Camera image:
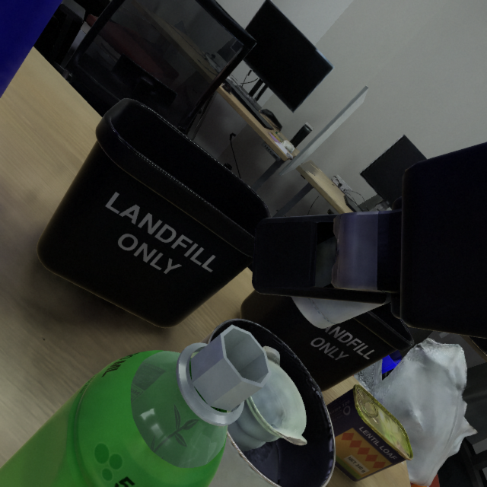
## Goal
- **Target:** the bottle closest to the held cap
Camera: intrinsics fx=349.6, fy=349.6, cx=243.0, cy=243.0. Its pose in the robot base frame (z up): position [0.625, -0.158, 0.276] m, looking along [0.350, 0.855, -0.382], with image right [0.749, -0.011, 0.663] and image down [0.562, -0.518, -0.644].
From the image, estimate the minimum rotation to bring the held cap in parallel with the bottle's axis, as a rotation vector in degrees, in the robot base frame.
[-9, -10, 0]

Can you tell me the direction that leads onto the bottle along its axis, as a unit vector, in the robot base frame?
[0.00, 0.00, -1.00]

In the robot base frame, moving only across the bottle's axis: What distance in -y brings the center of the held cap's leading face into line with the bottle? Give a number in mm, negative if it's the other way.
3.9

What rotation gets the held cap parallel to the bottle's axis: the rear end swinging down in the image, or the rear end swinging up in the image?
up

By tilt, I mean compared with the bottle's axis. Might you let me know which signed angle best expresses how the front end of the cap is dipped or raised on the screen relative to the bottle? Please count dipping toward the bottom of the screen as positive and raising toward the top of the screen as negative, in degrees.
-13°

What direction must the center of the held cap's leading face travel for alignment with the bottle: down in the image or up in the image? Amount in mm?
down, 5.9 mm

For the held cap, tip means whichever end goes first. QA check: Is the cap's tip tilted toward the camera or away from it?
The tip is tilted 2° away from the camera.
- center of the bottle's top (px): (246, 354)
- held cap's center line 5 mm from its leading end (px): (318, 278)
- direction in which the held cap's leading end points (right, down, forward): [-0.77, 0.45, 0.45]
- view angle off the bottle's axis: 56 degrees
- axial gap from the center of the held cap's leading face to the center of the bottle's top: 33.4 mm
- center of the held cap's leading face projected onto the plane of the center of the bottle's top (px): (237, 340)
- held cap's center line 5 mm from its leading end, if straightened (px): (316, 275)
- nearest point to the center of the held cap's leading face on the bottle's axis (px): (316, 299)
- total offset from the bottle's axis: 5.9 mm
